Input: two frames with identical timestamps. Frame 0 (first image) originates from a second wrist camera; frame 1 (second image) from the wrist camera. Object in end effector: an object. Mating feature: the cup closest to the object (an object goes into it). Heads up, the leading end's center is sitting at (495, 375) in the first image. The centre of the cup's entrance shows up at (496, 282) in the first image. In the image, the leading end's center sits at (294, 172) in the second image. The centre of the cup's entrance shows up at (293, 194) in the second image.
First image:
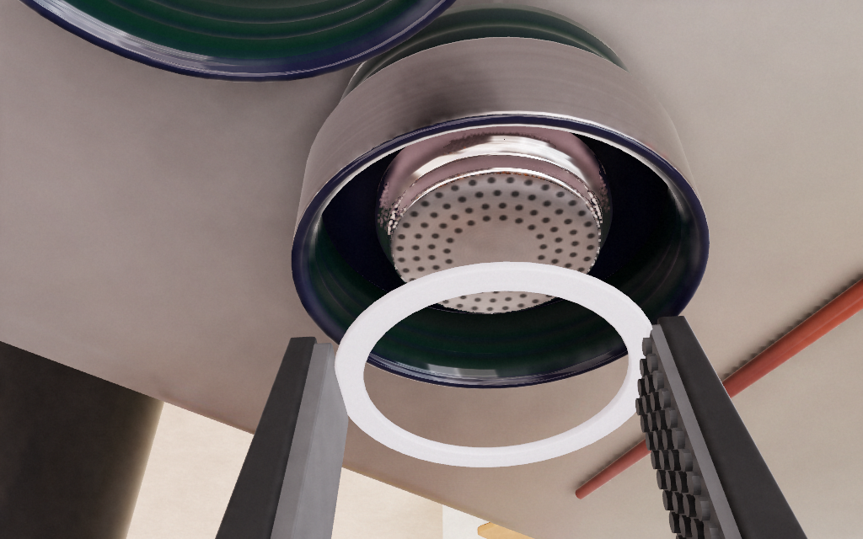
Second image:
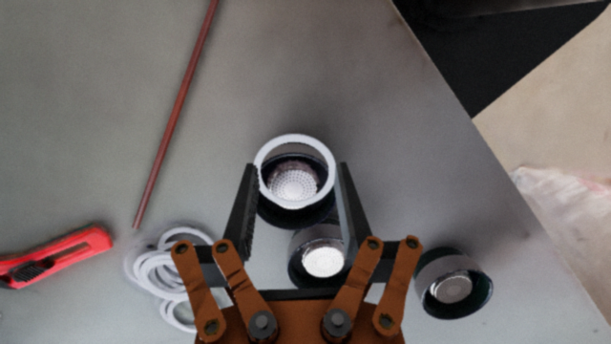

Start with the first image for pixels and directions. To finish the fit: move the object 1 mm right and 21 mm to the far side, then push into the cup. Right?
No. That move goes the wrong way. Swing the object's tail end 5 deg to the far side, pivoting on its leading end. Shift the object 1 mm right and 21 mm to the near side. Then push it straight in.
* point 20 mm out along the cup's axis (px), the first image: (504, 385)
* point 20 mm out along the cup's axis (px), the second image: (293, 208)
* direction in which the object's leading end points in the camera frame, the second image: [-0.02, -0.50, 0.87]
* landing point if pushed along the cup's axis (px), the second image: (294, 169)
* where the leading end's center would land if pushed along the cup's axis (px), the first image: (493, 353)

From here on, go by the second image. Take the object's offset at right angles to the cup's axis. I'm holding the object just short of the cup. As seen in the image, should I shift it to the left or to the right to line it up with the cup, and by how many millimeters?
To the left, 1 mm
